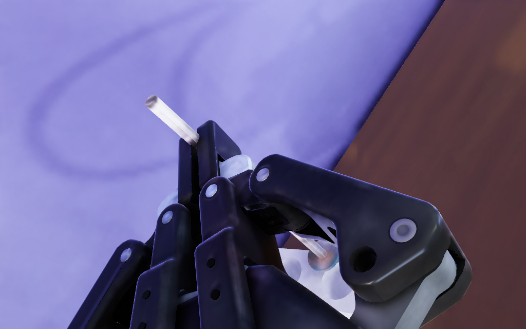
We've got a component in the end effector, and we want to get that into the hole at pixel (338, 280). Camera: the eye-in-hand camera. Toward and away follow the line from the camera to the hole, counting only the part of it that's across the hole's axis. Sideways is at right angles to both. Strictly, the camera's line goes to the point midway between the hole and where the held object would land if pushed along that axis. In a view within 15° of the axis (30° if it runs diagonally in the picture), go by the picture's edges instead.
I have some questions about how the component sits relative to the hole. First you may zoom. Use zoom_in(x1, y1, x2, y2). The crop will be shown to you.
zoom_in(280, 219, 390, 329)
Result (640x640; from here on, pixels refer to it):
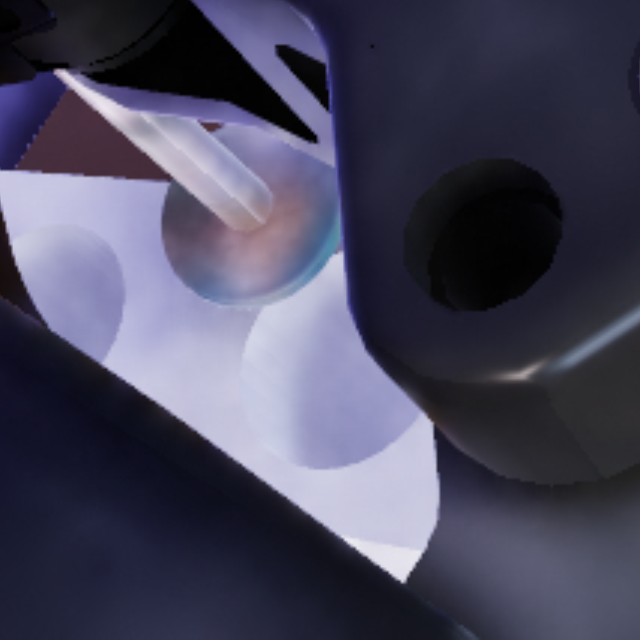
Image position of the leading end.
(258, 214)
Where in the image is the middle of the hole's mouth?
(340, 357)
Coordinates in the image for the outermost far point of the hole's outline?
(271, 296)
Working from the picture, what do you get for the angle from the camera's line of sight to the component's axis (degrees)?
35
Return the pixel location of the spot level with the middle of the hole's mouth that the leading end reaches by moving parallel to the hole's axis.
(296, 248)
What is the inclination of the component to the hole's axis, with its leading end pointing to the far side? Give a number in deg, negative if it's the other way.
7
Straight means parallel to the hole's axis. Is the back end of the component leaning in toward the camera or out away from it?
toward
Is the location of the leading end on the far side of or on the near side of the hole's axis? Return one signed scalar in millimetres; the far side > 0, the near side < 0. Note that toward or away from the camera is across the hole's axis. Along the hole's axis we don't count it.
12.1
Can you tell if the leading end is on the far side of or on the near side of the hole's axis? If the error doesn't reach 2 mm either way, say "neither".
far side
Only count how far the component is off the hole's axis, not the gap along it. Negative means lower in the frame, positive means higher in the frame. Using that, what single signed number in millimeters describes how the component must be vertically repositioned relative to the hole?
-5.0 mm
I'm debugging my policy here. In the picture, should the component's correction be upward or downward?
Downward
